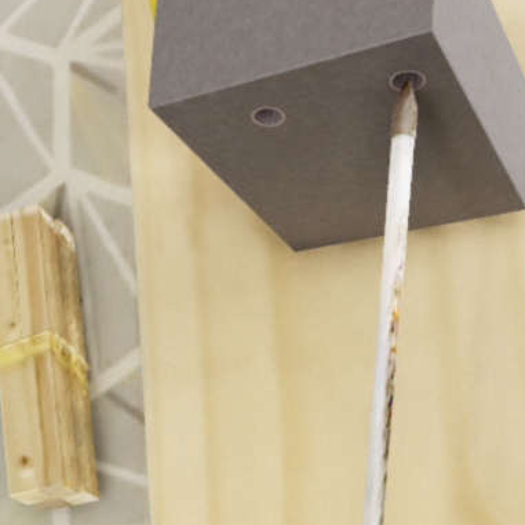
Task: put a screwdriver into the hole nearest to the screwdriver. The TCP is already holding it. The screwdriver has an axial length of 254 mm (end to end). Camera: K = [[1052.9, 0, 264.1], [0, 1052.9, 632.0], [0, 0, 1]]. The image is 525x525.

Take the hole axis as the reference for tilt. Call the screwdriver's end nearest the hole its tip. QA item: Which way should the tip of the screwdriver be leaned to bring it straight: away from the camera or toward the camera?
The tip should be leaned 4° away from the camera.
